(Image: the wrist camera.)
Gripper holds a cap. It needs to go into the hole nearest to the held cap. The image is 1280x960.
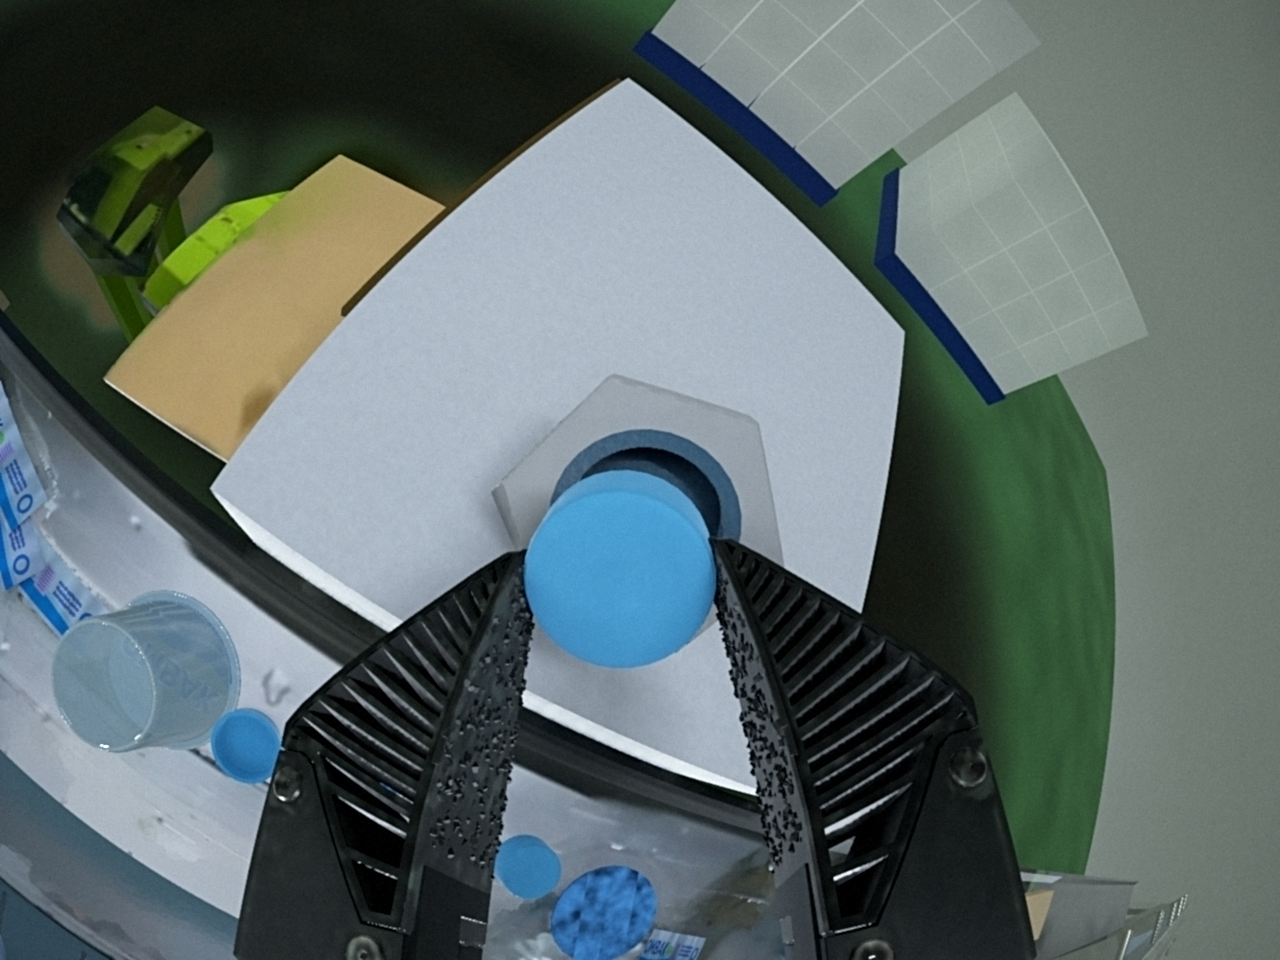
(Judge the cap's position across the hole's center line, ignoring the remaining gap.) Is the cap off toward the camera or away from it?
toward
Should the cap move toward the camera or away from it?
away
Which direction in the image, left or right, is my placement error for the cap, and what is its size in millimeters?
Left, 3 mm
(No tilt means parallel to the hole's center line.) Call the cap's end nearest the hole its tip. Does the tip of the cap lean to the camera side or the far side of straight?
It leans to the far side, by 4°.
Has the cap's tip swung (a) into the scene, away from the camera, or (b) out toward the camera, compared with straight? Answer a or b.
a
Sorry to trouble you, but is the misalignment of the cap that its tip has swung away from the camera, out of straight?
Yes
